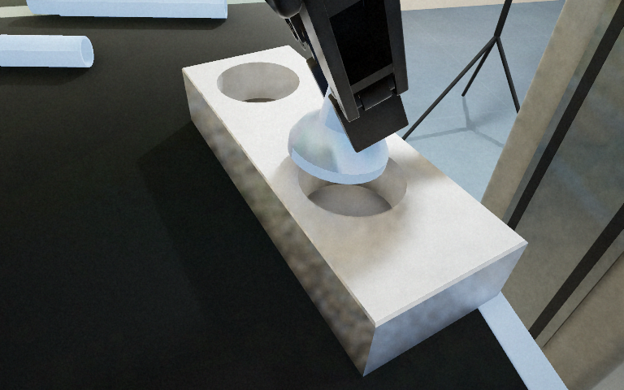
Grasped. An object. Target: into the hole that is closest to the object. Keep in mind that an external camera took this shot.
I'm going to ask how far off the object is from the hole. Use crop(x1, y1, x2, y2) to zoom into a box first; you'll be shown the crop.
crop(220, 50, 480, 310)
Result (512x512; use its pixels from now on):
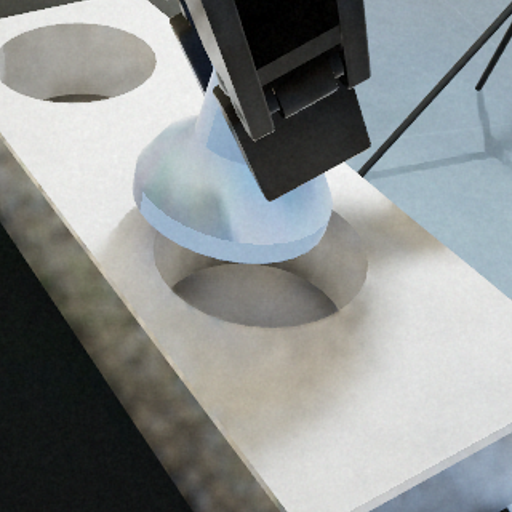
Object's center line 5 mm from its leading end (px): (236, 176)
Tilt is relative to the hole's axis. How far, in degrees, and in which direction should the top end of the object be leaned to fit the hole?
8° to the left
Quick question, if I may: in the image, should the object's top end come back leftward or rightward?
It should come back 8° leftward.
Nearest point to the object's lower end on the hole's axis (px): (262, 230)
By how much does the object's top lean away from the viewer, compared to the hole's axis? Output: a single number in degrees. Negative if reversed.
4
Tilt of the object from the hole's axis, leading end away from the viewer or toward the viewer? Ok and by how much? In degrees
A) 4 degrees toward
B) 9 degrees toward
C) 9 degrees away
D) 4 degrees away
A
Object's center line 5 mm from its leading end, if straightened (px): (232, 177)
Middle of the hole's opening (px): (260, 250)
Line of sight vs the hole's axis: 49 degrees
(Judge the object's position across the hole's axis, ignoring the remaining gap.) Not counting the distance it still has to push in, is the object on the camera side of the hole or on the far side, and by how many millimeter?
On the far side, 7.7 mm.
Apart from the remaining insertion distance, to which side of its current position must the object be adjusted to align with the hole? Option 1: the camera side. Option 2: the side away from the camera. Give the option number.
1
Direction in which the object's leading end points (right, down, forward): [-0.17, 0.75, 0.64]
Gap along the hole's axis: 4.4 mm
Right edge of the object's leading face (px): (326, 220)
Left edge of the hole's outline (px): (154, 239)
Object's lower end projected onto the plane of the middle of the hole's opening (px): (228, 219)
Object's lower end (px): (230, 199)
